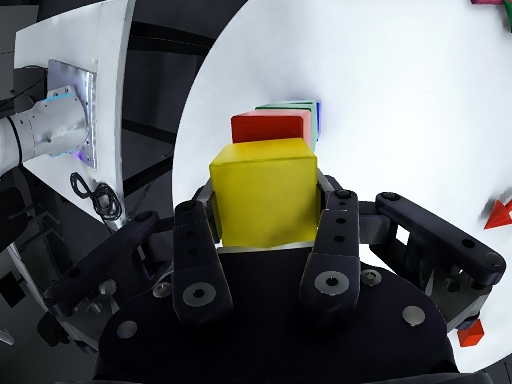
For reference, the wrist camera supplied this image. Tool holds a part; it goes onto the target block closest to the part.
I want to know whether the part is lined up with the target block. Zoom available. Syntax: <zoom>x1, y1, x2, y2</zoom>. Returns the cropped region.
<zoom>150, 60, 330, 240</zoom>
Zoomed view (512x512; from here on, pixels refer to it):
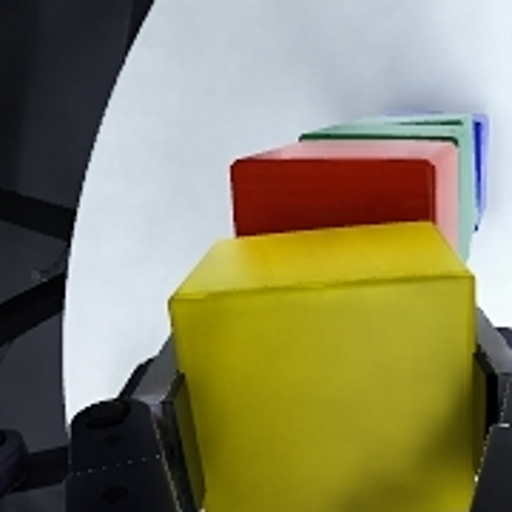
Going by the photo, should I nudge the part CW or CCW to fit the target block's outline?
Nudge it 3° CW.
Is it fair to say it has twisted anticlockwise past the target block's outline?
Yes
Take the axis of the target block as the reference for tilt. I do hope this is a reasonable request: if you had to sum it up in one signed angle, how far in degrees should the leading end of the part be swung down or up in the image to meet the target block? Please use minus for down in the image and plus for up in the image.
+3°
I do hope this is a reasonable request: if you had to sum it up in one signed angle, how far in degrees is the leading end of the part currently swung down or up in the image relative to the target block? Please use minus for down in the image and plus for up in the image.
-3°
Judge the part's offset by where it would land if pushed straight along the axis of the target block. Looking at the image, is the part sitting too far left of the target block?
No
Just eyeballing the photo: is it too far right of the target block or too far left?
It's too far right.
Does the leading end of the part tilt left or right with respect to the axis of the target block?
left
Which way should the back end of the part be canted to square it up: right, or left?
It should be canted left.
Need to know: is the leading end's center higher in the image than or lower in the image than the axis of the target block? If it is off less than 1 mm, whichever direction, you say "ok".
lower
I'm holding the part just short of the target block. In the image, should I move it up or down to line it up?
up
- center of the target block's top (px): [330, 260]
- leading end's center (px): [332, 333]
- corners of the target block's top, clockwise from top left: [226, 160], [434, 159], [432, 363], [242, 348]
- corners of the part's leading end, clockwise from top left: [210, 239], [434, 219], [442, 420], [239, 436]
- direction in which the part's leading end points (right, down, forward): [0.03, -0.38, 0.92]
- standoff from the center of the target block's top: 9.1 mm
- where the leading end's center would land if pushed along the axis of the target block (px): [342, 320]
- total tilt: 17 deg
